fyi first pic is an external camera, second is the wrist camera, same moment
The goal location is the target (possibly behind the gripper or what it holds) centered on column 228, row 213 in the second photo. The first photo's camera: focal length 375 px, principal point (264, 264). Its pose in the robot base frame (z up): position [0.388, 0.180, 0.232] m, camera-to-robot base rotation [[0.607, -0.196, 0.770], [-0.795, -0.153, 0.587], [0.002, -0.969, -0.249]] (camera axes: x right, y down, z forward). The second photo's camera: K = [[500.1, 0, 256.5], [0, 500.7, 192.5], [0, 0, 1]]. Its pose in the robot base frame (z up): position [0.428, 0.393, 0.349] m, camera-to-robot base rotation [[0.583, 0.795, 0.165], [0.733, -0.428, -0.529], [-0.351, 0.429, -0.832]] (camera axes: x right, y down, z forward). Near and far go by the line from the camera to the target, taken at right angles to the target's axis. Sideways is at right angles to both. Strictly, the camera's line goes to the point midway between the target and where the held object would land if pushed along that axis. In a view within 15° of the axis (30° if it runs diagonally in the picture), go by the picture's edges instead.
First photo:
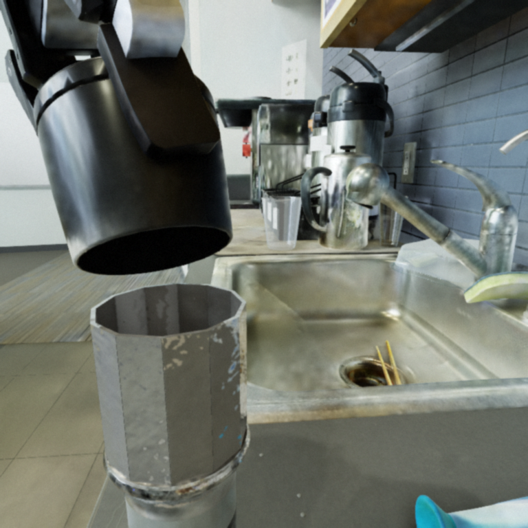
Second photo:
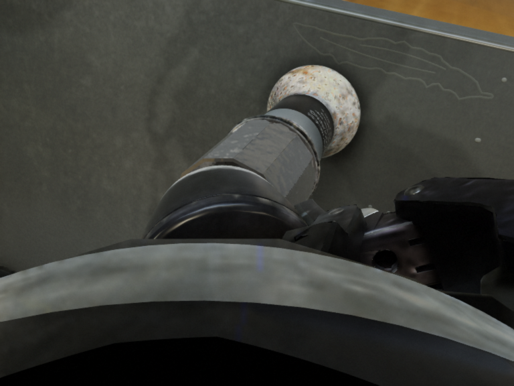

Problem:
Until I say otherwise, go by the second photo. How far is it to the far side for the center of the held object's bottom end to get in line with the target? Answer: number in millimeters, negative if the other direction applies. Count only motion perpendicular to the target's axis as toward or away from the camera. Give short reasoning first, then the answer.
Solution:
The second photo: leading end at (221, 229), target at (228, 213)
The first photo: leading end at (158, 254), target at (170, 305)
Let g be the gap along the axis, d the offset away from the second photo's camera, and s the offset to the right in the second photo
s ≈ 2.0 mm
In the second photo it looks 6.1 mm out along the axis: 0.61 g + 0.79 d - 0.01 s = 6.1
In the first photo it looks 16.7 mm out along the axis: 0.94 g - 0.2 d + 0.28 s = 16.7
Solving: g = 16.2 mm, d = -4.7 mm
Answer: 4.7

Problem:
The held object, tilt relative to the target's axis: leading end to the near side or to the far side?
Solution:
Far side

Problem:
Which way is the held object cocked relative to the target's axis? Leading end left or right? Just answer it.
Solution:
Left
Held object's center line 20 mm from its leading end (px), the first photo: (147, 198)
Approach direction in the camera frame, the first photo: [0.00, 0.97, 0.25]
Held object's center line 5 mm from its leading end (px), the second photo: (222, 235)
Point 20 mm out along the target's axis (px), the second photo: (206, 238)
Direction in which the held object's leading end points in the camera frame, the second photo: [-0.12, -0.33, 0.93]
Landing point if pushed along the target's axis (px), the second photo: (238, 209)
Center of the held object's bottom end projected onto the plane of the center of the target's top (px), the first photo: (161, 301)

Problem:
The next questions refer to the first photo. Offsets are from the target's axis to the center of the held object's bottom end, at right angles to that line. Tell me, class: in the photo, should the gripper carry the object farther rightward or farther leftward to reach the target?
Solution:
It should carry it farther rightward.

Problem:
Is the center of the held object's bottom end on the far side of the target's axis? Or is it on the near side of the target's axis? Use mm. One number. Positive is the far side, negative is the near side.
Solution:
4.4

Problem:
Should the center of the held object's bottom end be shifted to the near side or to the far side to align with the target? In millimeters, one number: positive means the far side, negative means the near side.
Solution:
-4.4
